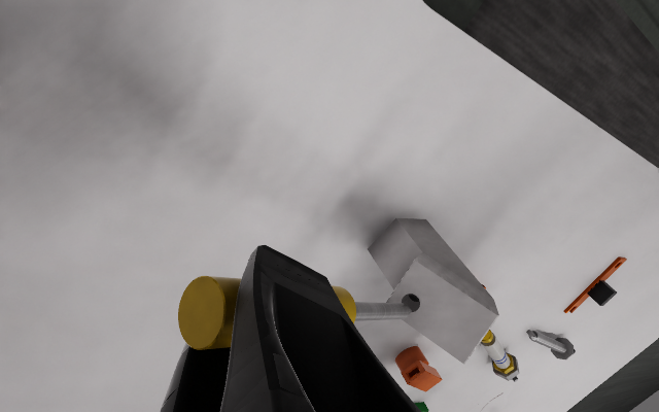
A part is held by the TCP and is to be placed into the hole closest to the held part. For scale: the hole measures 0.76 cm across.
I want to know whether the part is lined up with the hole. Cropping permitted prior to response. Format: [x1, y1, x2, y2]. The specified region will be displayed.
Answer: [350, 260, 460, 370]
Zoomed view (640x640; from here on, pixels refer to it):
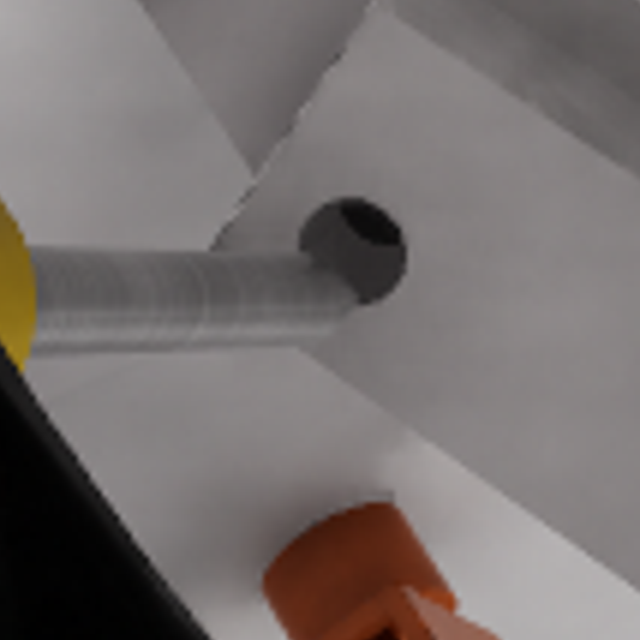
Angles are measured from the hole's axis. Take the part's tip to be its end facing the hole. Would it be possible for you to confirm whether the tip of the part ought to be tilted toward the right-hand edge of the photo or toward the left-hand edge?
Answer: It ought to be tilted toward the left-hand edge.
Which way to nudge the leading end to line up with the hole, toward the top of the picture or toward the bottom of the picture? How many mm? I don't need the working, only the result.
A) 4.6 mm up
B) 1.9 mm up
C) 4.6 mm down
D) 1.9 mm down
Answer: B
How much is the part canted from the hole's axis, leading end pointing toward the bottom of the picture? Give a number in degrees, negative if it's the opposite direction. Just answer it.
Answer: 10
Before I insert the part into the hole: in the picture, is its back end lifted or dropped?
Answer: Lifted
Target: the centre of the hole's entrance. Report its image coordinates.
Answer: (351, 252)
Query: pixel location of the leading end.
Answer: (339, 299)
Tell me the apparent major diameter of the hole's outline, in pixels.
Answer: 113
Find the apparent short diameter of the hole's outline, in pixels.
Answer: 105
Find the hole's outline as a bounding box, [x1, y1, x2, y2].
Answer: [297, 198, 406, 307]
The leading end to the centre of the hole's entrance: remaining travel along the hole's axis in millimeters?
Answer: Can't tell exactly from nearly end-on: about 0 to 16 mm. A side view would help.
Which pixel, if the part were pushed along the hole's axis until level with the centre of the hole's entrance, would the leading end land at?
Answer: (351, 279)
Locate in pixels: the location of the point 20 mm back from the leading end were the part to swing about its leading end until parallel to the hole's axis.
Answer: (297, 370)
